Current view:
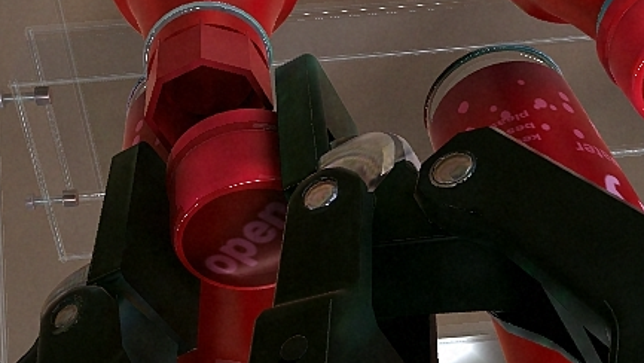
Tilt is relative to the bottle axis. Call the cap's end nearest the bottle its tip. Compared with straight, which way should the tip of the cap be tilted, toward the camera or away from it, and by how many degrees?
Away from the camera, 4.0°
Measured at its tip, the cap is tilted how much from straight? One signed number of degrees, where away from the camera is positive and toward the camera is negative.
-4.0°
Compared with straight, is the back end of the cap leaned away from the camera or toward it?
Away from the camera
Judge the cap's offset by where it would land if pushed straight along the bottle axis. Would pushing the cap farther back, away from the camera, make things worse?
Yes
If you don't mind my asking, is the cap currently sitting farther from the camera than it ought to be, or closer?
farther
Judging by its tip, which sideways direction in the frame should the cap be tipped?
Right
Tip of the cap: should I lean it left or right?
Right.
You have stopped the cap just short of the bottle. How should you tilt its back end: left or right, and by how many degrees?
Left, 1.7°
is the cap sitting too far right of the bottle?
yes
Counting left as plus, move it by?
6.4 mm
